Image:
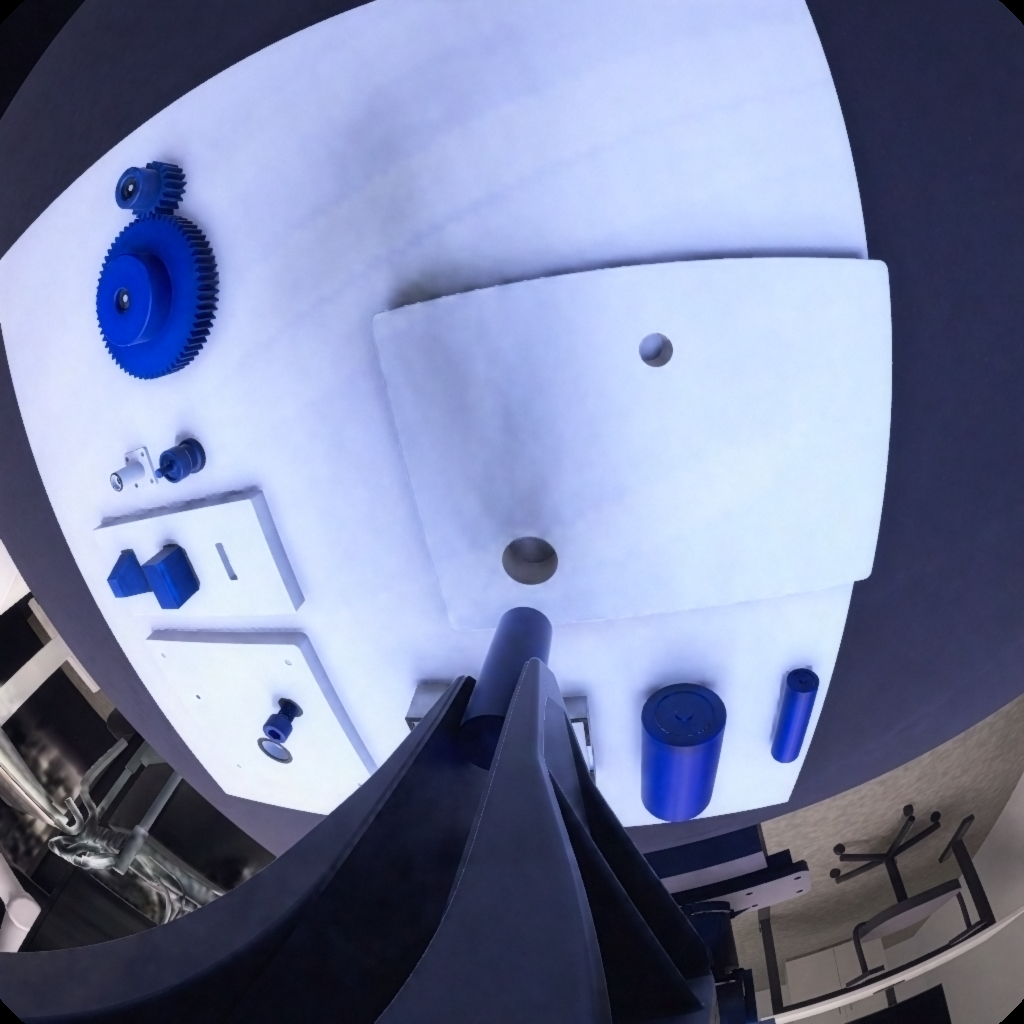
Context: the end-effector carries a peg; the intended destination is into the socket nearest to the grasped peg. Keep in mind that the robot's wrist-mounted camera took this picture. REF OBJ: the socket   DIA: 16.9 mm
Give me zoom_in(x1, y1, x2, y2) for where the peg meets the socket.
zoom_in(330, 350, 770, 790)
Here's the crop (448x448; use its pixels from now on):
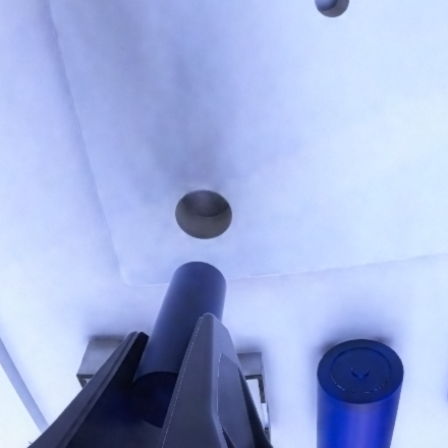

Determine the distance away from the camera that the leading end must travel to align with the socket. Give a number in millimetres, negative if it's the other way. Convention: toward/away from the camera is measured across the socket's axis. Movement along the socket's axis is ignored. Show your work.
Leading end at (198, 285), socket at (203, 215)
Gap along the axis ≈ 19.6 mm
Pushed straight in, it lands at (203, 247)
Its miss has a component of 31.6 px farther from the camera
Scale that way ≈ 2.73 px/mm
Offset = 31.6 / 2.73 = 11.6 mm
Answer: -11.6

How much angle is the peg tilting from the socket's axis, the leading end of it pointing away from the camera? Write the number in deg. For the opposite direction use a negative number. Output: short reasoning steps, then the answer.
Leading end at (198, 285)
30 mm back along its center line: (182, 347)
If it were straight, that would be at (187, 363)
The difference has a component of 14.1 px closer to the camera
At about 2.89 px/mm, that's 14.1 / 2.89 = 4.9 mm
Its tail end leans asin(4.9 / 30) = 9° that way, so its leading end points farther from the camera
Answer: 9

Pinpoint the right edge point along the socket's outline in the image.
(231, 219)

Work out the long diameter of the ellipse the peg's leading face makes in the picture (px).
57

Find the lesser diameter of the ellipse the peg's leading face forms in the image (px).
49

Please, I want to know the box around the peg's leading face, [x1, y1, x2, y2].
[170, 260, 226, 309]

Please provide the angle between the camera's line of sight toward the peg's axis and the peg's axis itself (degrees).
30

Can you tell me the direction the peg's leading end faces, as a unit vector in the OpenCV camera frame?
[0.14, -0.25, 0.96]

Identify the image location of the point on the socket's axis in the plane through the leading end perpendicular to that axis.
(197, 252)
